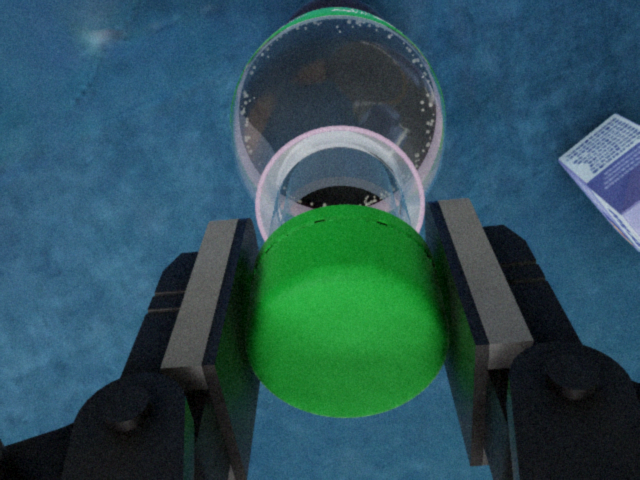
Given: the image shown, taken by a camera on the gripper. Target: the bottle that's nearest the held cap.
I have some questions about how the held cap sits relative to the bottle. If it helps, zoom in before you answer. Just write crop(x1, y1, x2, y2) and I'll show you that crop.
crop(130, 80, 440, 390)
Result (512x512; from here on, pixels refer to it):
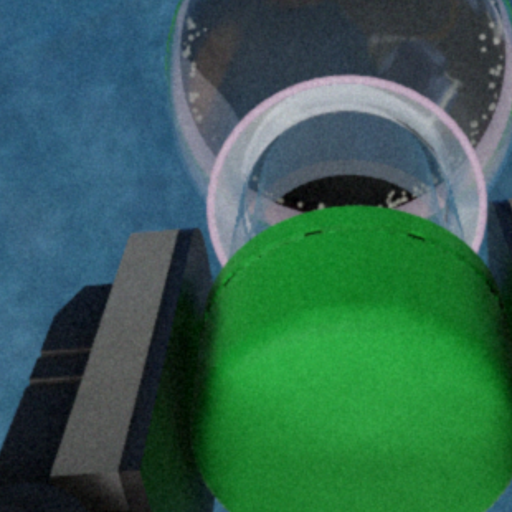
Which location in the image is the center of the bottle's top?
(347, 274)
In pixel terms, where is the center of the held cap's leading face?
(353, 335)
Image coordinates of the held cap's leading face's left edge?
(203, 340)
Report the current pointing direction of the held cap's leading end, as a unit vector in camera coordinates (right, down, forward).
[0.01, -0.55, 0.83]
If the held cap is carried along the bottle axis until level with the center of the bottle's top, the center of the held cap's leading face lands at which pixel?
(352, 316)
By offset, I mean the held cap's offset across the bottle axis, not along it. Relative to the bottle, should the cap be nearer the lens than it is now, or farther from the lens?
Nearer
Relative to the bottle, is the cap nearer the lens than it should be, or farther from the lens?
Farther
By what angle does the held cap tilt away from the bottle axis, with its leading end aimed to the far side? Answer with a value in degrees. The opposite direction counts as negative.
-8.9
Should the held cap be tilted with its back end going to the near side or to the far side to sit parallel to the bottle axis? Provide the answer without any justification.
near side
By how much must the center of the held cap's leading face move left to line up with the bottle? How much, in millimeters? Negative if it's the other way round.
0.4
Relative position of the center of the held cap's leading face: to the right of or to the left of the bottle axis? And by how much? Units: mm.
0.4 mm right
